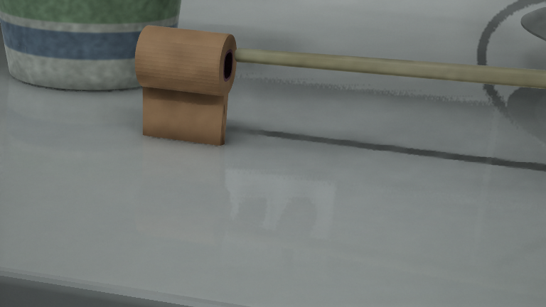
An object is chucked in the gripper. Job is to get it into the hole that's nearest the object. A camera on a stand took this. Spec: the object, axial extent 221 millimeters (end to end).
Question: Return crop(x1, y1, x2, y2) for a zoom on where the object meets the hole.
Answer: crop(200, 10, 320, 130)
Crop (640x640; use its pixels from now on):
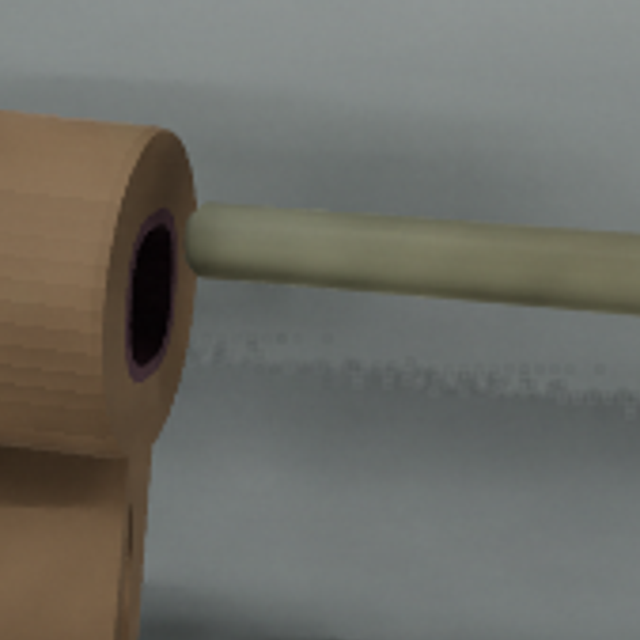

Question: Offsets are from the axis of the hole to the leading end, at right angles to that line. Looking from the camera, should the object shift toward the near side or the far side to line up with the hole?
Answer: Far side

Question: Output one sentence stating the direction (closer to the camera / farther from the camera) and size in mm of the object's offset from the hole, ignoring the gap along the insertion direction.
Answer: The object is 1.5 mm closer to the camera.

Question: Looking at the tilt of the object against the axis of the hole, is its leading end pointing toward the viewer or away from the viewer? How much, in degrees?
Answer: 0 degrees

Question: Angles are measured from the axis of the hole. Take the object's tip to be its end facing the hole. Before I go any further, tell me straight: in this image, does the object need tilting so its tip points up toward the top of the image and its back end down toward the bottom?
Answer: Yes

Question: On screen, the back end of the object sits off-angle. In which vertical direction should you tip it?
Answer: Down

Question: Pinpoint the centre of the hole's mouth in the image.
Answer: (151, 295)

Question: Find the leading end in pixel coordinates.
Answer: (190, 238)

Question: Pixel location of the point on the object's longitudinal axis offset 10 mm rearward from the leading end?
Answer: (381, 254)

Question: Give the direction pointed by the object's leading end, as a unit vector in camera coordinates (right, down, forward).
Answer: [-0.97, -0.10, 0.21]

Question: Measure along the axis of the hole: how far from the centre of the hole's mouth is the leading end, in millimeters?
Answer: 2.2 mm

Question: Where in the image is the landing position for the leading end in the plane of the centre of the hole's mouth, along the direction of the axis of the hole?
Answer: (149, 234)

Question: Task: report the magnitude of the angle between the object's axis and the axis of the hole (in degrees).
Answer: 2 degrees
